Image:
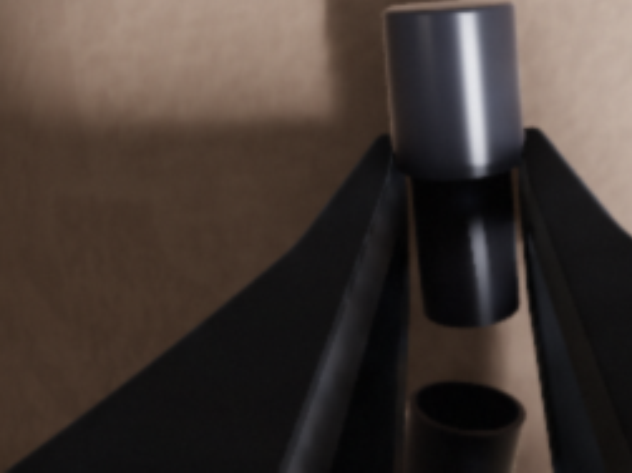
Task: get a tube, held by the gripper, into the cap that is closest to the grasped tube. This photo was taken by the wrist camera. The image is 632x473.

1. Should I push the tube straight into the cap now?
No. Swing the tube's rear end 12.1° right and 5.0° to the far side, pivoting on its leading end. Shift the tube 2 mm right and 3 mm to the far side. Then push it straight in.
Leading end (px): (471, 306)
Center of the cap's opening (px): (467, 405)
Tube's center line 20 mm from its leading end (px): (461, 176)
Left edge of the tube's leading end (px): (423, 307)
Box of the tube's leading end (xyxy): [422, 287, 519, 328]
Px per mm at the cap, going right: 6.7
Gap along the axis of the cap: 18 mm
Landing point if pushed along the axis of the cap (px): (452, 411)
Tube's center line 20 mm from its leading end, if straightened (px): (493, 175)
